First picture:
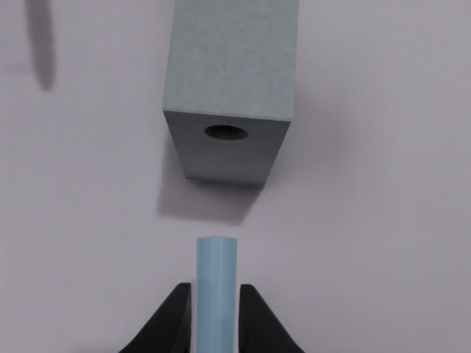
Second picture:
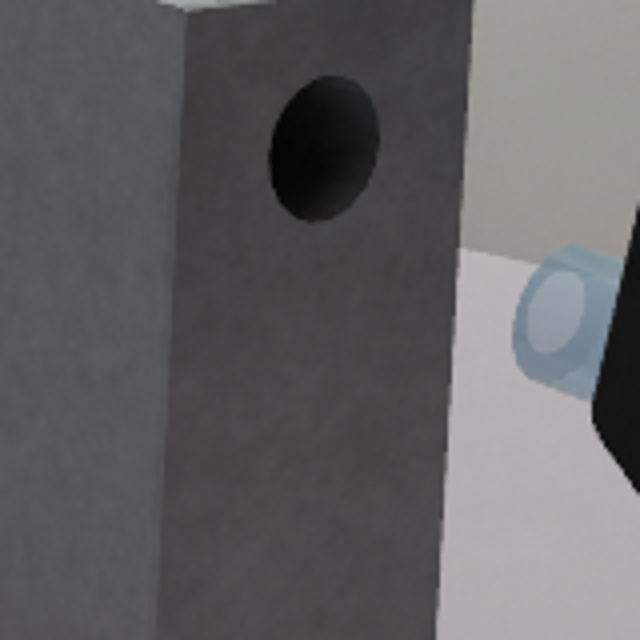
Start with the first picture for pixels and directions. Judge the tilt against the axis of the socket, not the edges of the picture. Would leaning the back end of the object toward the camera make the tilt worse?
No

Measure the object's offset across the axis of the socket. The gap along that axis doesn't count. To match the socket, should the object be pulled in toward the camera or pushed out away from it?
Pulled in

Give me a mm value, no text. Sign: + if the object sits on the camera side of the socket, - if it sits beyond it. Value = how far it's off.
-6.7

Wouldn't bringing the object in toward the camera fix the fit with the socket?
Yes

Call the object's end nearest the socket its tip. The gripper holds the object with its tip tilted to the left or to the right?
The tip is tilted to the left.

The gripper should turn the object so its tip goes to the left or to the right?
So the tip goes to the right.
